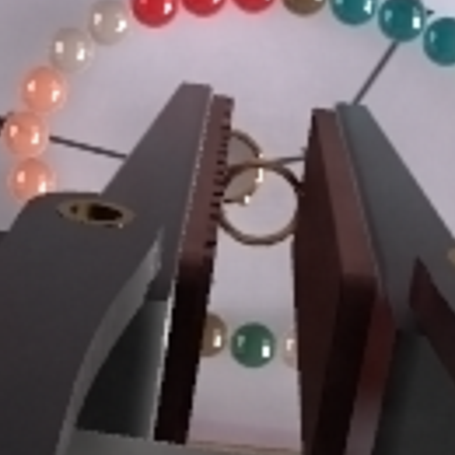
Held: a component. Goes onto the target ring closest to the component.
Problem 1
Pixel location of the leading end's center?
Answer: (257, 201)
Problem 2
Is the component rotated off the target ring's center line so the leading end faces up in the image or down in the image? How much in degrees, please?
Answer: Hard to tell from this view: probably between 18 degrees up and 31 degrees down. A closer look or another angle would help.
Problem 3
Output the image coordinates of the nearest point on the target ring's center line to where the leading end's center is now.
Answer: (208, 204)
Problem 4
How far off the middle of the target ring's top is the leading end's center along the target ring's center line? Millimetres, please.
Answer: Unclear from nearly end-on: probably 16 to 37 mm. A side view would help.
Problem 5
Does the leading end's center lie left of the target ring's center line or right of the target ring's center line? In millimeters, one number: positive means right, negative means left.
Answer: 6.7
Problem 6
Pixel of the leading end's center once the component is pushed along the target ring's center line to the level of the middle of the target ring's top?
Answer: (267, 166)
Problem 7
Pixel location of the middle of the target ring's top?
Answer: (225, 170)
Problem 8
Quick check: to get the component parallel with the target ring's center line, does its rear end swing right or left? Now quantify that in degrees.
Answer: Hard to tell from this view: probably between 11 degrees left and 38 degrees right. A closer look or another angle would help.
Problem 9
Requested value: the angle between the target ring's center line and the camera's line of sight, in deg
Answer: 12 degrees
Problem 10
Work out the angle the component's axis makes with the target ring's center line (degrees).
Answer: 7 degrees
